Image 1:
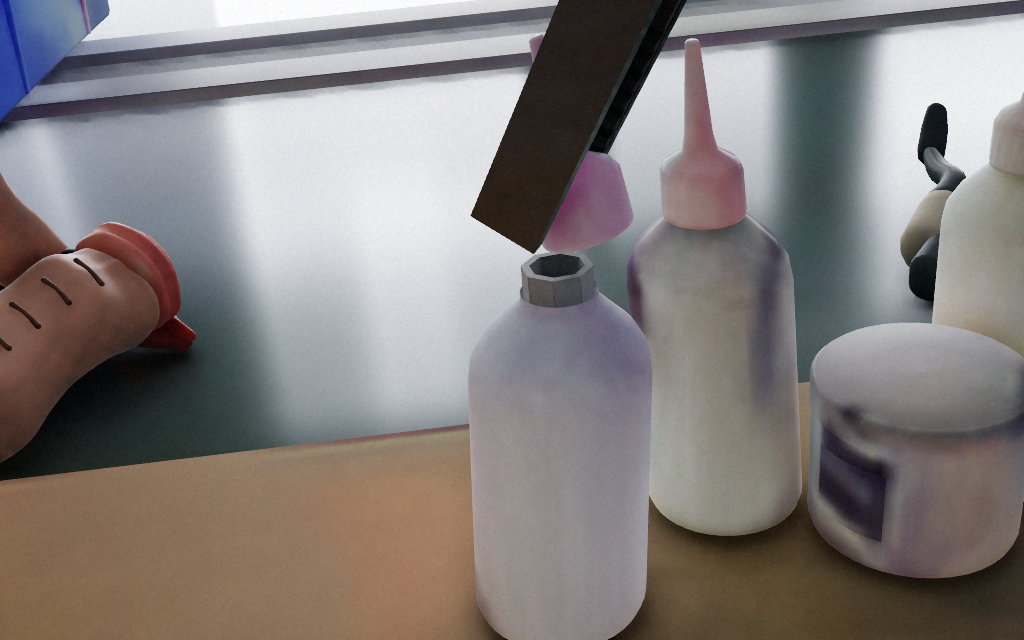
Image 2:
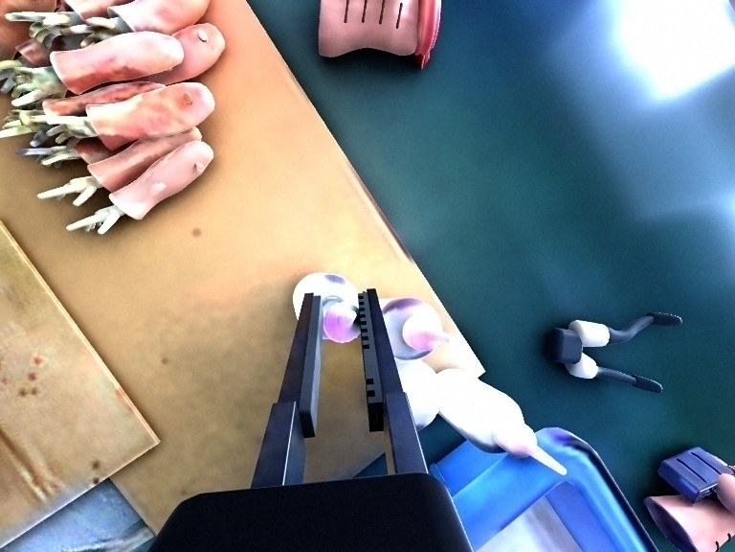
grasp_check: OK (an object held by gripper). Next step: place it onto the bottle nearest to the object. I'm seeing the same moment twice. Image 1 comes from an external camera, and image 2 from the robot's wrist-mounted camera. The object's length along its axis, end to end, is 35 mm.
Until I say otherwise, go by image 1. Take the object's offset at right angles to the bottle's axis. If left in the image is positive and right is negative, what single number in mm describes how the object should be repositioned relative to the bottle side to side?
+6 mm
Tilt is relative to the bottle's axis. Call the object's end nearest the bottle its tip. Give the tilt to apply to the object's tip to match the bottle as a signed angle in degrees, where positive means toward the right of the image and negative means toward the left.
-11°
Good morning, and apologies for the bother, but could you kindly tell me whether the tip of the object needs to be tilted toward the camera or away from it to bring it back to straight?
Away
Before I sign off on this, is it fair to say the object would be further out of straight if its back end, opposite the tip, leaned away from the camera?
Yes
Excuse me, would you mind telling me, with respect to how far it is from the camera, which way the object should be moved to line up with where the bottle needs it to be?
Nearer the camera
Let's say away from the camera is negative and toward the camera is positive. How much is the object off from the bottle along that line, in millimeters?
-1 mm
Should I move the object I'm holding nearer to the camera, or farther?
I should move it nearer.
